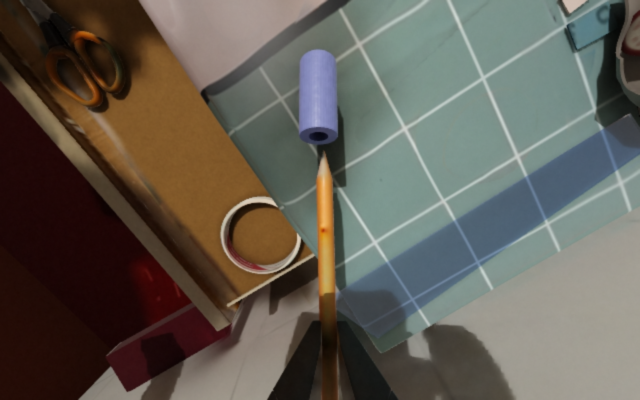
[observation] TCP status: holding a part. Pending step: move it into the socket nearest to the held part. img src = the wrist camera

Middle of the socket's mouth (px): (318, 136)
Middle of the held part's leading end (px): (323, 150)
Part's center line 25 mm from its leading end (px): (324, 202)
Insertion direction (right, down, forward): [-0.01, -0.99, 0.15]
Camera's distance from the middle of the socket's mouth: 9.4 cm
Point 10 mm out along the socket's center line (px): (318, 157)
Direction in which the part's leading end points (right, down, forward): [-0.02, -1.00, 0.08]
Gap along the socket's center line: 4.0 mm
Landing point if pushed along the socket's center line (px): (323, 142)
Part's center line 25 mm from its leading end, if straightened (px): (324, 202)
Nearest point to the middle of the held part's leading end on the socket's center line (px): (318, 145)

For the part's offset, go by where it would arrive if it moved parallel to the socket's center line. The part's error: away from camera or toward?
Away from the camera.

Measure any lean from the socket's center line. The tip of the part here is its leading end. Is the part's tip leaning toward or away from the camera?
It's leaning toward the camera.

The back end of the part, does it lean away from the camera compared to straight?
Yes

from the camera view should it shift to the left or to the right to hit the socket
to the left

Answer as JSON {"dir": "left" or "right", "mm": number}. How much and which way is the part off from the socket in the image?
{"dir": "right", "mm": 2.3}
